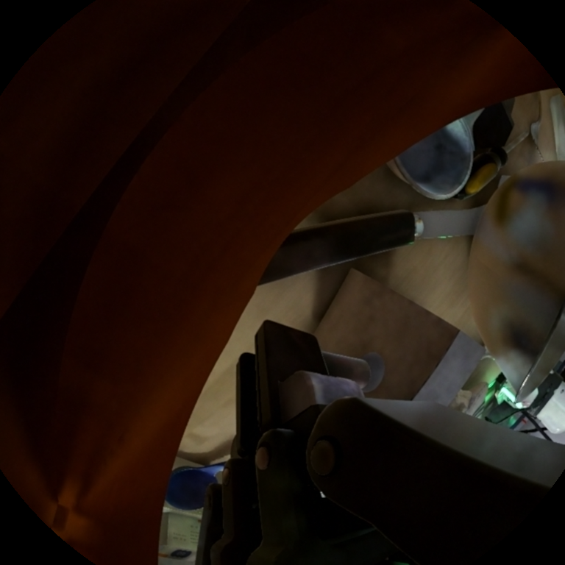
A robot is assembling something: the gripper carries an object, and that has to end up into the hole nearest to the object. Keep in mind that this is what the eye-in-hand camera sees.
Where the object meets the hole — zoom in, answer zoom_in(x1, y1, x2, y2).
zoom_in(300, 350, 400, 450)
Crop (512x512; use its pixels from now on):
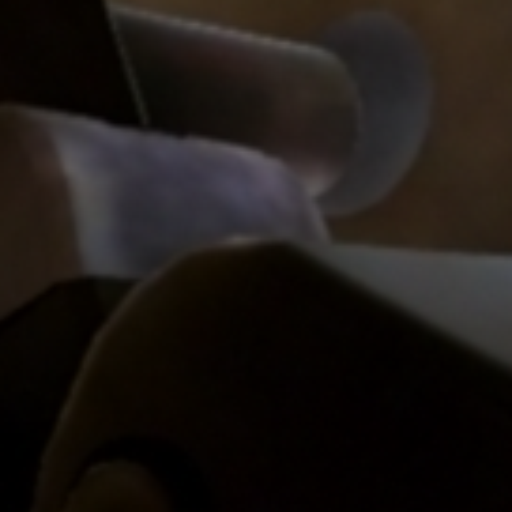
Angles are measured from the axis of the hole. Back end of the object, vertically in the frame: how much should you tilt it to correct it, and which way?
5°, up
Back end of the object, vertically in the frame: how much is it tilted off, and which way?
5°, down
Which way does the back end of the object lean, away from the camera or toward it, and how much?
Toward the camera, 6 degrees.
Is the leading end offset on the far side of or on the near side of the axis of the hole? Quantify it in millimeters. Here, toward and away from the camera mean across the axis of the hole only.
Near side, 1.0 mm
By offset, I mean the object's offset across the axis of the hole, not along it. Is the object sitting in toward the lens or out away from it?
in
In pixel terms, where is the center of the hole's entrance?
(350, 112)
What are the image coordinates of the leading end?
(303, 124)
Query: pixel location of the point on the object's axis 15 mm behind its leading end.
(186, 109)
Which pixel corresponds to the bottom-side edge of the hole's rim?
(318, 213)
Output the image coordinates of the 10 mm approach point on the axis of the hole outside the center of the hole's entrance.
(275, 92)
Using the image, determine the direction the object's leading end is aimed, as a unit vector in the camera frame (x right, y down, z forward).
[0.85, 0.33, 0.42]
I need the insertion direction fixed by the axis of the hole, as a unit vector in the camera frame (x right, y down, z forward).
[0.87, 0.39, 0.30]
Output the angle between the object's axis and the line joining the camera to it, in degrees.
41°
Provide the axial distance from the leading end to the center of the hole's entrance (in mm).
6.3 mm
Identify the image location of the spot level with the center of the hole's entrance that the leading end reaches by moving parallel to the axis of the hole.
(350, 136)
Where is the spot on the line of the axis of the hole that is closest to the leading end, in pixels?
(303, 99)
